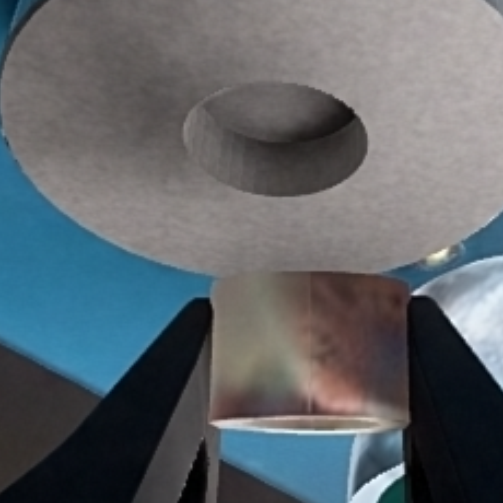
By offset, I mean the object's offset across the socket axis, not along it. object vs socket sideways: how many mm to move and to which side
5 mm, left

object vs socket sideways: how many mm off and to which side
5 mm, right

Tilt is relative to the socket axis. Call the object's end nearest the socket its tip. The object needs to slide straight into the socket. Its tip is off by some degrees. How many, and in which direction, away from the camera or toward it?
22.4 degrees, toward the camera.

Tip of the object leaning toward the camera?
Yes

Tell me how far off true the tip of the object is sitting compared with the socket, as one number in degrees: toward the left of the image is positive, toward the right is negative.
1.8°
